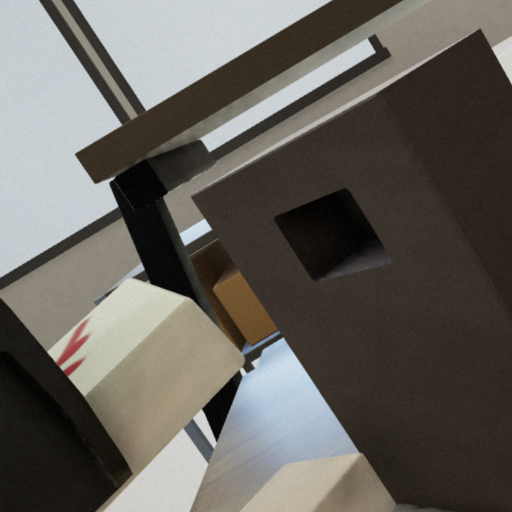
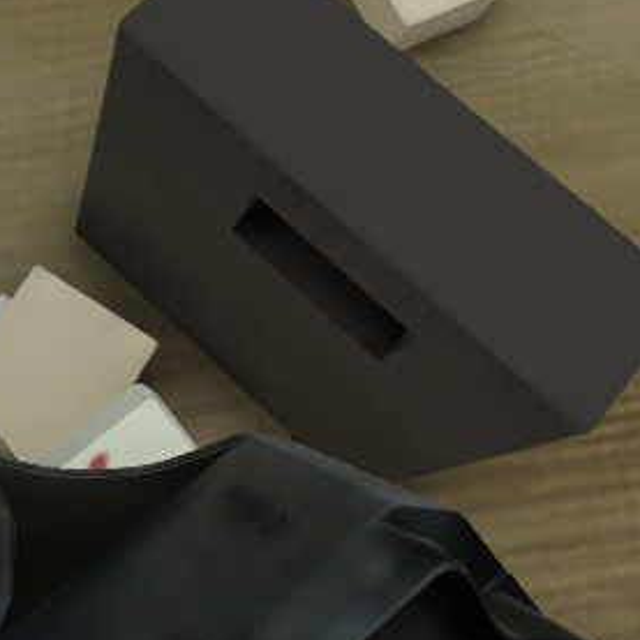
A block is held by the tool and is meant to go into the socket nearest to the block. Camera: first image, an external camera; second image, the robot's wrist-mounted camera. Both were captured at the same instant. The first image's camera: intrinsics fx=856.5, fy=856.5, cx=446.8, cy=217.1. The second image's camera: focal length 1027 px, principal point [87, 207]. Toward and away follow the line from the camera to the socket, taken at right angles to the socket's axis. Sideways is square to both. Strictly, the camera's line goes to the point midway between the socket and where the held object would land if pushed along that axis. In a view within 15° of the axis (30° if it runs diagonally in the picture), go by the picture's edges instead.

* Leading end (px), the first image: [188, 313]

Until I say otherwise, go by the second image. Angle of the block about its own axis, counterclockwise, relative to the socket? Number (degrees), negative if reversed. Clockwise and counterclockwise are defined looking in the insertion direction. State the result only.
-11
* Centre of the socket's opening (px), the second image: [318, 280]
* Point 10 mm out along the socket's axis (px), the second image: [279, 324]

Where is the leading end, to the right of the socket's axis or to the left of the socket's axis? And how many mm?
Right, 6.2 mm
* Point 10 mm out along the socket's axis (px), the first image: [292, 265]
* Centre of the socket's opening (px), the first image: [329, 238]
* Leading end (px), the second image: [211, 463]

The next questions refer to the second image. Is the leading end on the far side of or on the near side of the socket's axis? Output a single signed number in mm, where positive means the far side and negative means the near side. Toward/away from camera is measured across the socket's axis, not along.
-4.8

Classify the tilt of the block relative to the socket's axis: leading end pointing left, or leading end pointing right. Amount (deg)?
Right, 7°
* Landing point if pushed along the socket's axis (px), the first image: [330, 212]
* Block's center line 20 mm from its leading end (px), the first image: [98, 402]

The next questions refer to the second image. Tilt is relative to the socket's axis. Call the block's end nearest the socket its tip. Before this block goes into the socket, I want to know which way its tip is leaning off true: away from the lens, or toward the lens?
Toward the lens

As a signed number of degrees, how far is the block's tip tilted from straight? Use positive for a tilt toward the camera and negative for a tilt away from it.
+11°

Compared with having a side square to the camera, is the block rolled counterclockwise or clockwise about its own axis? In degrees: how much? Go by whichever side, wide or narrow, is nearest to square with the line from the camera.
Clockwise, 14°
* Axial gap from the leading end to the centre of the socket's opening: 34.4 mm
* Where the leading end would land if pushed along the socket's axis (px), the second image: [358, 297]
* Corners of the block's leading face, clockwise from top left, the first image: [129, 274], [194, 290], [254, 356], [183, 331]

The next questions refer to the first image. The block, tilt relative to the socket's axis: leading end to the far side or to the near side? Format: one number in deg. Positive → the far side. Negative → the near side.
-8

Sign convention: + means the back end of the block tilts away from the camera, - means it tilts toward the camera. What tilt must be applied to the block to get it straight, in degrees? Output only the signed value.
-8

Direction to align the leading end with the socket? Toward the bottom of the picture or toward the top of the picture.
Down
